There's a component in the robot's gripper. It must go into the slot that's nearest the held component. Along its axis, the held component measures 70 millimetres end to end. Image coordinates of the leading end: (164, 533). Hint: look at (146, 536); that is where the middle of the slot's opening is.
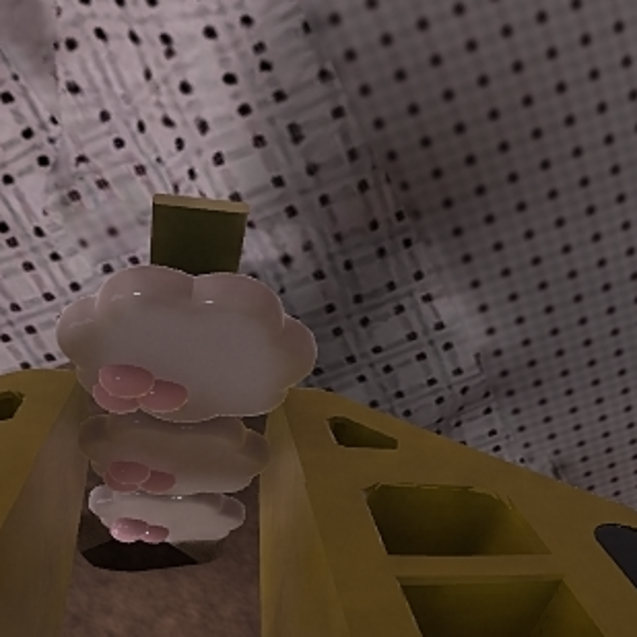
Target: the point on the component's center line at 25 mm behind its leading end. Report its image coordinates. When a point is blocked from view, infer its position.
(171, 476)

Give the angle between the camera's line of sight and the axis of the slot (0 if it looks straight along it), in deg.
10

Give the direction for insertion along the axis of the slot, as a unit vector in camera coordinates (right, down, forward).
[-0.12, 0.50, 0.86]

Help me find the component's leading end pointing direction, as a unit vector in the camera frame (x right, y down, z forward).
[-0.10, 0.57, 0.82]

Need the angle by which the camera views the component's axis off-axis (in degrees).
15

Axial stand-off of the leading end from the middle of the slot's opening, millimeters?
Hard to tell from nearly end-on: about 0 to 9 mm. A side view would help.

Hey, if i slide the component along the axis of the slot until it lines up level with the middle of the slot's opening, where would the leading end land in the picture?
(163, 537)

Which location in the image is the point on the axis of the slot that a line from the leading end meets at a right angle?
(147, 532)

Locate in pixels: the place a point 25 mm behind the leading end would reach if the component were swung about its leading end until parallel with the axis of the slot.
(174, 494)

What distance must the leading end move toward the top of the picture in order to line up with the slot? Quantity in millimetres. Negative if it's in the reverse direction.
0.0

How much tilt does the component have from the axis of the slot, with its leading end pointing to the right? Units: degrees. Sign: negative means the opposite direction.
1

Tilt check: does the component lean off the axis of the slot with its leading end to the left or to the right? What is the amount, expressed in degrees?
1 degree right

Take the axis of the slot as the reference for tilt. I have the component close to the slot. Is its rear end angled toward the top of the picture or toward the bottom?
Top
